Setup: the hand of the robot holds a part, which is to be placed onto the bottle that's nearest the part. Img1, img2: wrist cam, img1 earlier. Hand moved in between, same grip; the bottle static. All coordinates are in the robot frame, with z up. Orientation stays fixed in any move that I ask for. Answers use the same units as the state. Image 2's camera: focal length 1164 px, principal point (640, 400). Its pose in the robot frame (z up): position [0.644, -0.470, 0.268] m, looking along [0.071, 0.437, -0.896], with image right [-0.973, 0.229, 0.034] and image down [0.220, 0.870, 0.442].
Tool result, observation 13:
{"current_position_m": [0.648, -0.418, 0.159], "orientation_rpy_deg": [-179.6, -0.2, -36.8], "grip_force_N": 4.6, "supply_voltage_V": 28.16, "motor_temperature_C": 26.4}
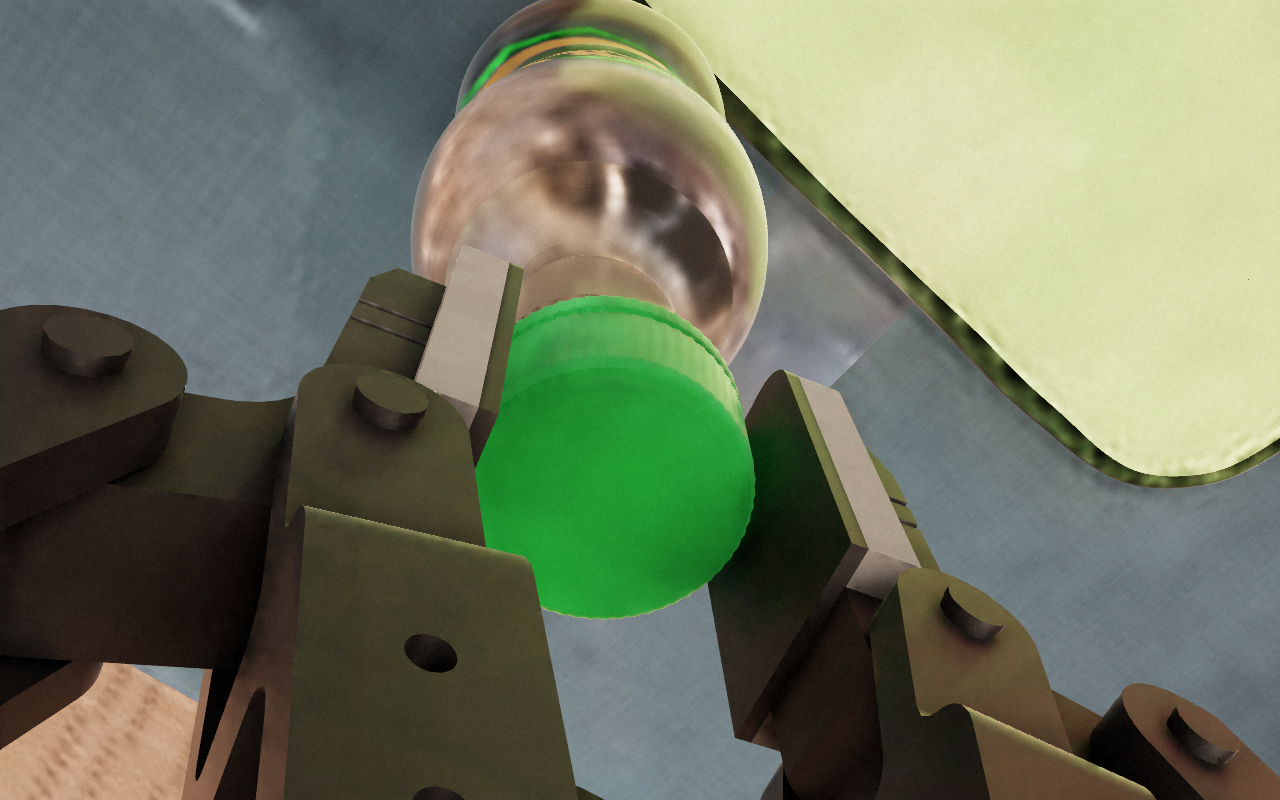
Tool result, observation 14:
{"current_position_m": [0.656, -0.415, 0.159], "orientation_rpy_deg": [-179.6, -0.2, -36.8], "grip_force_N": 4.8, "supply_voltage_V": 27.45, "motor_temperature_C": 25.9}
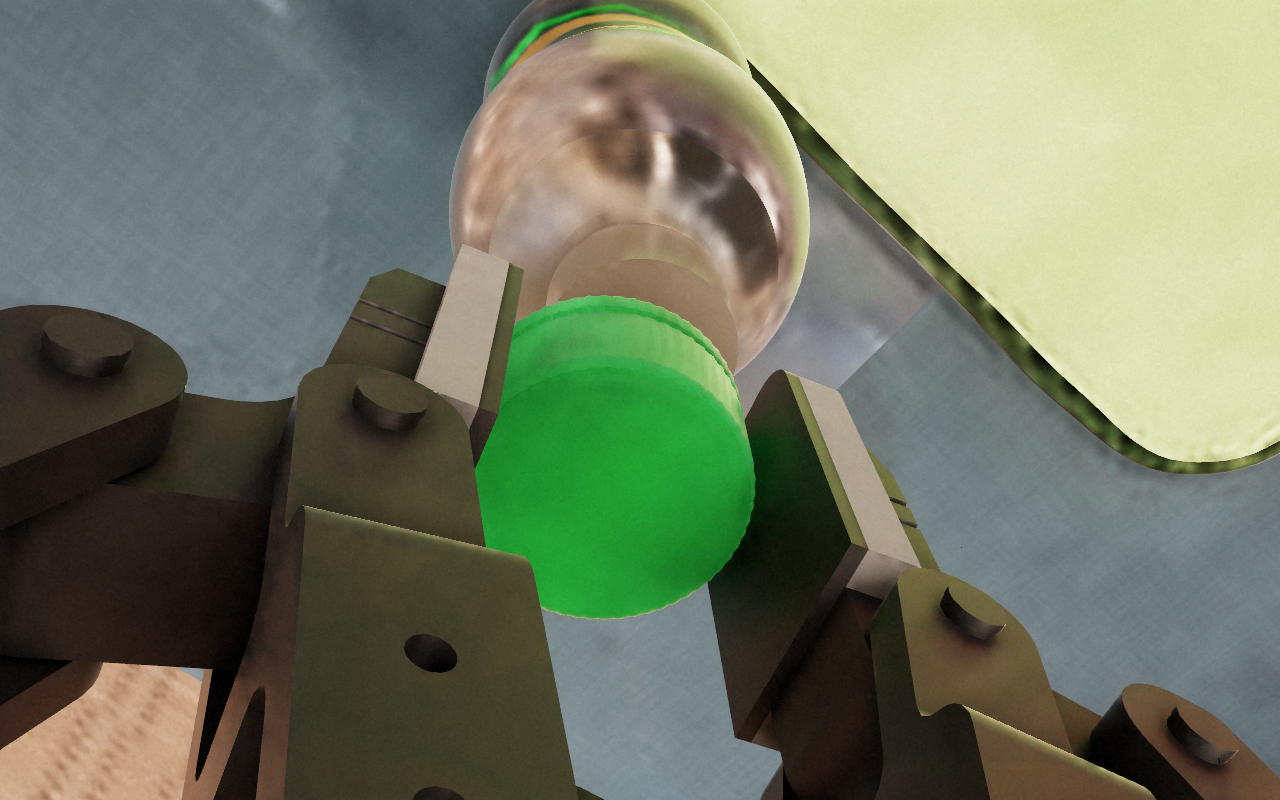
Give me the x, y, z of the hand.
[0.656, -0.415, 0.159]

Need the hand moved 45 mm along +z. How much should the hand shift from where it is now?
[0.000, 0.000, 0.045]

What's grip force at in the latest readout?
4.8 N

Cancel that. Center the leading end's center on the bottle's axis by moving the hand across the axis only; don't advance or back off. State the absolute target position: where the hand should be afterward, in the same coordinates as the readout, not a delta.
[0.652, -0.412, 0.159]
